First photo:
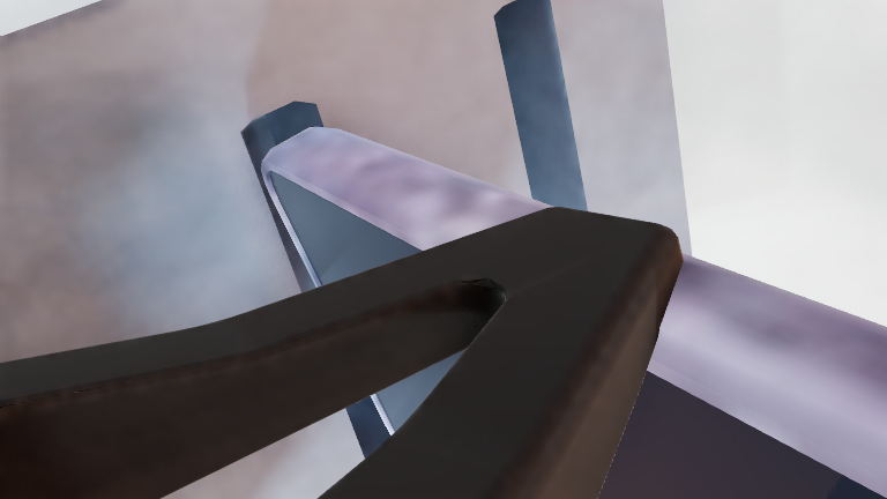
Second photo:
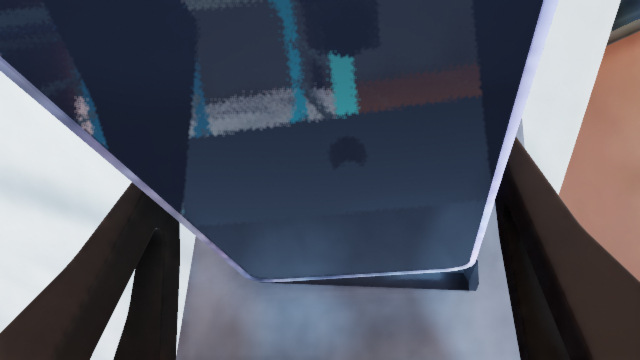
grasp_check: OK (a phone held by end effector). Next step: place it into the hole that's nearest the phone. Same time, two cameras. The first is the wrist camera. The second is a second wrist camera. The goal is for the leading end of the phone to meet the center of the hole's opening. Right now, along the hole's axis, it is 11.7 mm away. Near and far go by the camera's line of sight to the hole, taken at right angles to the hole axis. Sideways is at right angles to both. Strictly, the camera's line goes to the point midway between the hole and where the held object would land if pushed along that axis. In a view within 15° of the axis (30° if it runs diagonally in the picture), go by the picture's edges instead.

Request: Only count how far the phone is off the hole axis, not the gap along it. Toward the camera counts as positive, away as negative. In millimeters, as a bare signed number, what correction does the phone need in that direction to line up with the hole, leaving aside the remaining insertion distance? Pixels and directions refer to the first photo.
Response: -2.6
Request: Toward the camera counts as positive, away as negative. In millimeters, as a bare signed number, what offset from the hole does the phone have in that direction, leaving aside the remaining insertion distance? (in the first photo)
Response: 2.6
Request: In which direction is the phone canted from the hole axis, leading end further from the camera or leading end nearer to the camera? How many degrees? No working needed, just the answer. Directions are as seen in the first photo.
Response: further, 5°
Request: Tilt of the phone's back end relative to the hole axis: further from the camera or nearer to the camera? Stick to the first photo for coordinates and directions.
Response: nearer
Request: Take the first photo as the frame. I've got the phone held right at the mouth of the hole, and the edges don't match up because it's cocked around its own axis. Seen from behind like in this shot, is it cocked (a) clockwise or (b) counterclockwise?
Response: b
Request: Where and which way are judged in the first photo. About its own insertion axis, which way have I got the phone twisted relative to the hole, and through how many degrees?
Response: Counterclockwise, through 5 degrees.
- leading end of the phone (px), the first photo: [364, 316]
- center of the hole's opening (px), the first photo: [343, 299]
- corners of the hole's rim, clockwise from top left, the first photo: [238, 126], [312, 92], [424, 432], [369, 470]
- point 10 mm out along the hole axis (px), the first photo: [370, 317]
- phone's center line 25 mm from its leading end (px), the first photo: [434, 368]
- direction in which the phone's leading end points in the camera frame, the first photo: [-0.51, -0.26, 0.82]
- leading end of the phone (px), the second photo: [359, 261]
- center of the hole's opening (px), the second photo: [366, 266]
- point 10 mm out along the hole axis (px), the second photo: [365, 258]
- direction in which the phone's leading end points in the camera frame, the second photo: [0.15, 0.37, 0.92]
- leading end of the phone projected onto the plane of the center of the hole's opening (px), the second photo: [360, 271]
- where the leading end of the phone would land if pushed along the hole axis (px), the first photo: [333, 295]
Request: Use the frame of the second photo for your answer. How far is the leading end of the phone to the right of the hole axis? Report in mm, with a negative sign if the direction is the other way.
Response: -2.2
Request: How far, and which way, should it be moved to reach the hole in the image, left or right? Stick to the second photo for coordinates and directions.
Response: 2.2 mm right
